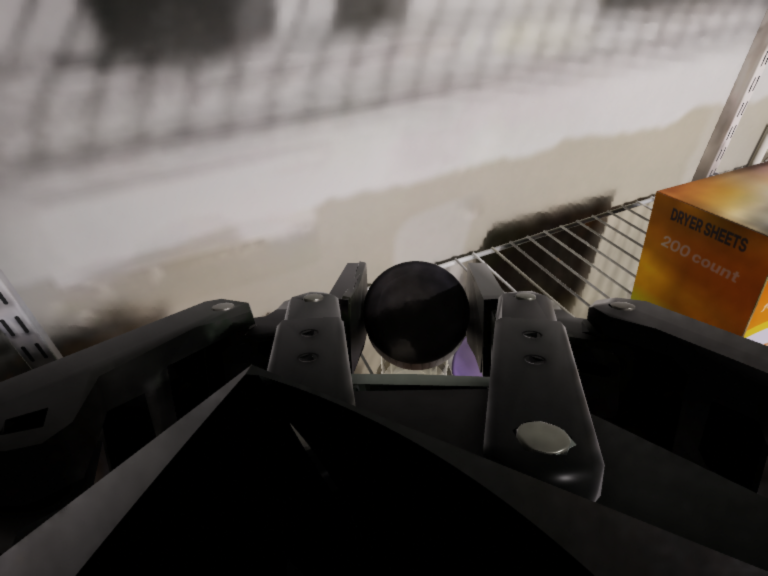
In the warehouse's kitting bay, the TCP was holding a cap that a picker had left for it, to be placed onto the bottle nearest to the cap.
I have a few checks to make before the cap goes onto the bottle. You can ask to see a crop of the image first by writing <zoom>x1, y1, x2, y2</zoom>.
<zoom>290, 230, 540, 480</zoom>
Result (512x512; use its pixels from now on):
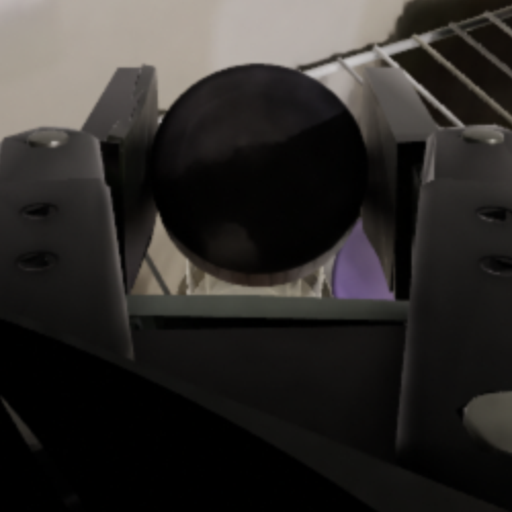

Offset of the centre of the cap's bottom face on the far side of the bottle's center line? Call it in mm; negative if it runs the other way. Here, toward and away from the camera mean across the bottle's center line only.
-13.3

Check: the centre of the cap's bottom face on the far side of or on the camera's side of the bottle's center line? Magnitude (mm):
Camera's side, 13.3 mm

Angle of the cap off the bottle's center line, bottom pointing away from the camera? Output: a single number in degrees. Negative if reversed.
31

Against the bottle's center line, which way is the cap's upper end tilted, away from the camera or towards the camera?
Towards

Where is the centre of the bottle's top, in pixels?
[255, 256]

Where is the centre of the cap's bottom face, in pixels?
[257, 184]

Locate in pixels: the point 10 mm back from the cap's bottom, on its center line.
[257, 165]

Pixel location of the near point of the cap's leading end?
[255, 287]

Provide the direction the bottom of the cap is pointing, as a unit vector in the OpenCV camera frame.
[0.06, 0.32, 0.95]

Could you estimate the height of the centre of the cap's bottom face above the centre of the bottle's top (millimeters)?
30.8 mm

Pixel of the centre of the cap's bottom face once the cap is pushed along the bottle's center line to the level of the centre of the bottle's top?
[254, 316]

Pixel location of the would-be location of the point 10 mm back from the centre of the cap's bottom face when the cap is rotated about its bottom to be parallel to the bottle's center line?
[259, 132]
